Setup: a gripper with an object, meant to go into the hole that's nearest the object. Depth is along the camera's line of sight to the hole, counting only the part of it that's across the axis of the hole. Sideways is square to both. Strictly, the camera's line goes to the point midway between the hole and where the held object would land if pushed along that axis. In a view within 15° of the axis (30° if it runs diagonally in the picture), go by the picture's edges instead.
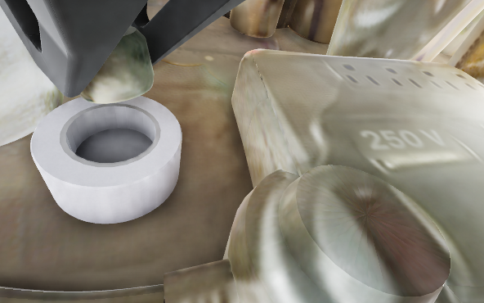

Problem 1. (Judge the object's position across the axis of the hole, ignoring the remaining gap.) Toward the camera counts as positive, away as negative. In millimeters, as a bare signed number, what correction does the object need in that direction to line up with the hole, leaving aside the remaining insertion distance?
13.1
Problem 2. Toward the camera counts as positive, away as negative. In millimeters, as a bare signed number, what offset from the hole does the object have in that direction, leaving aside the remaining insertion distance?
-13.1
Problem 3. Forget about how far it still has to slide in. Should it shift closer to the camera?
Yes
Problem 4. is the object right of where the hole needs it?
yes
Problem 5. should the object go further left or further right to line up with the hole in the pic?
further left
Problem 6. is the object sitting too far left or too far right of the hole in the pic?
too far right
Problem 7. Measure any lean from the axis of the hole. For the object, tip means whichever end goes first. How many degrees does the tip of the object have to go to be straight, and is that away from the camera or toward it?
14°, away from the camera
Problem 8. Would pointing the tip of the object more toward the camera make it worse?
Yes
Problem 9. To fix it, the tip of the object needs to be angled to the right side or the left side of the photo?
It needs to be angled to the left side.
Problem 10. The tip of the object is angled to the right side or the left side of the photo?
It is angled to the right side.
